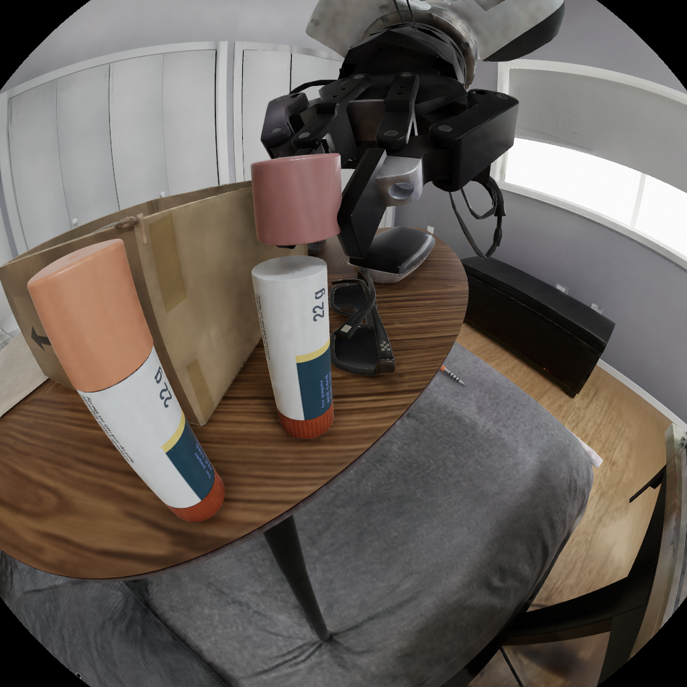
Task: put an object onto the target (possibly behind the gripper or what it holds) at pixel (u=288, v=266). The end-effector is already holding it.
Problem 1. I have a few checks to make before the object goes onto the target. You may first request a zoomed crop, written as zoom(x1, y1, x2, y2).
zoom(200, 130, 430, 360)
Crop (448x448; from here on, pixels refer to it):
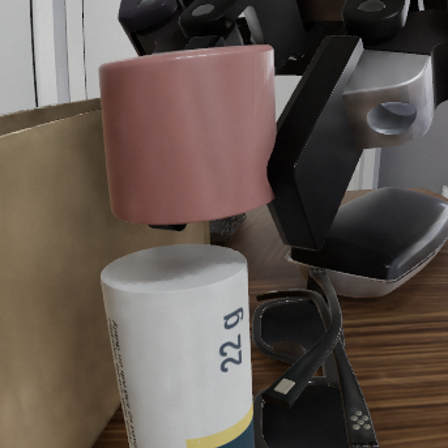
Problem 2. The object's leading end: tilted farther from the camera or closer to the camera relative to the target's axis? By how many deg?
Farther, 4°
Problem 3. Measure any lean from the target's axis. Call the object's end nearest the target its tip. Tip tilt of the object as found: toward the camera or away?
As found, the tip is tilted 4° away from the camera.
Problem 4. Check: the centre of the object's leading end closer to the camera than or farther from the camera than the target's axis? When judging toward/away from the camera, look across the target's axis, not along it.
Closer
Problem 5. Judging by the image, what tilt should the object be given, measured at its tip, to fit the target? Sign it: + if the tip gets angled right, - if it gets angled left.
-3°
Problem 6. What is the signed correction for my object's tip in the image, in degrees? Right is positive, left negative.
-3°
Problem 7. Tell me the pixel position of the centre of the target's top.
(173, 264)
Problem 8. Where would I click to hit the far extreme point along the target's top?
(172, 244)
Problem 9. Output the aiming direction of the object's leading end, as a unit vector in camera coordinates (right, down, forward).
[0.05, 0.79, 0.61]
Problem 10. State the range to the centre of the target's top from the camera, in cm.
10.6 cm
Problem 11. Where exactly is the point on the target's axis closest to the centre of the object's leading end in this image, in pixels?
(167, 193)
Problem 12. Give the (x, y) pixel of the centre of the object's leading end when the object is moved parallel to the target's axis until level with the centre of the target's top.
(200, 272)
